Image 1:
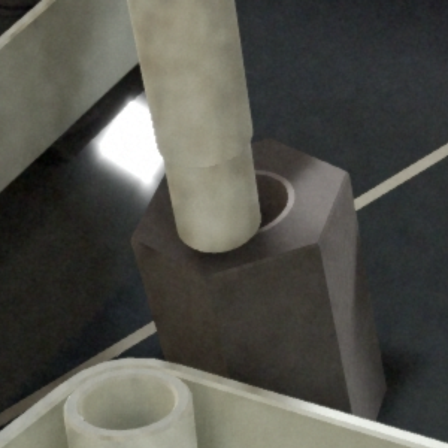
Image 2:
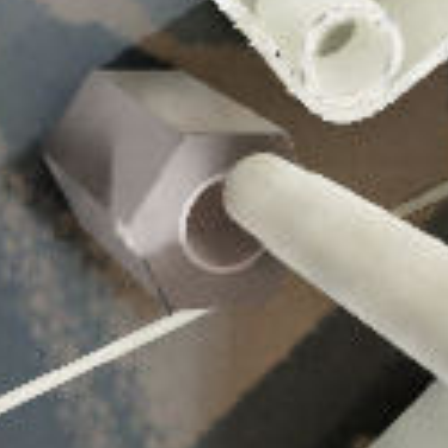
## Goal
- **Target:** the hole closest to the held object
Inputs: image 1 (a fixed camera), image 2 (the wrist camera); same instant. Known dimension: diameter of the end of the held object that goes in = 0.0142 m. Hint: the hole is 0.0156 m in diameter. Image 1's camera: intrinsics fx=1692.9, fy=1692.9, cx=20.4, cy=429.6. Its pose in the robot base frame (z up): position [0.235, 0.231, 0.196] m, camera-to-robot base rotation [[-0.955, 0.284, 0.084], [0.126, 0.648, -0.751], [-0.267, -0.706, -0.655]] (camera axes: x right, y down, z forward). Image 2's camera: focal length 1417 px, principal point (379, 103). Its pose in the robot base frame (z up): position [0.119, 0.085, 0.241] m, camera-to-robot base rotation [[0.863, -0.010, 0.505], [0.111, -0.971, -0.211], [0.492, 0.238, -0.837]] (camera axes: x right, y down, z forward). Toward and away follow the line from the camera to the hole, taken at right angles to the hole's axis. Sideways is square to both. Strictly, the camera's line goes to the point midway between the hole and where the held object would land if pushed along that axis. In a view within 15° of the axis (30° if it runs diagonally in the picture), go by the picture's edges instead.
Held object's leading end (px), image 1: (219, 228)
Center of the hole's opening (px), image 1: (238, 204)
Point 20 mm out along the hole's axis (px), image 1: (213, 97)
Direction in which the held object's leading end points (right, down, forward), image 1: [0.21, 0.69, 0.69]
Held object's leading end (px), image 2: (257, 189)
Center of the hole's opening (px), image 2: (229, 222)
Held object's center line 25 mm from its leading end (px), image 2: (321, 230)
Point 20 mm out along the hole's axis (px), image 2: (282, 262)
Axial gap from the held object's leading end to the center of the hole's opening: 1 mm
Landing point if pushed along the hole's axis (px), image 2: (255, 188)
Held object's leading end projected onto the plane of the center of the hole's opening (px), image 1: (220, 232)
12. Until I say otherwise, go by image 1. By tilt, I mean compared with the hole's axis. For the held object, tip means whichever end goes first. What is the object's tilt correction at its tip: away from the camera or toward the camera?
The tip needs 2° toward the camera.
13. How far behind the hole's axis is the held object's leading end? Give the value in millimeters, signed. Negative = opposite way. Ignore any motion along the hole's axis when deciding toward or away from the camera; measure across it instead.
-6
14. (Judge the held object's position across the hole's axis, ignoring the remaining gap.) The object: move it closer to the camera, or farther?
Farther
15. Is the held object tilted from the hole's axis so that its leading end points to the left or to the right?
Left
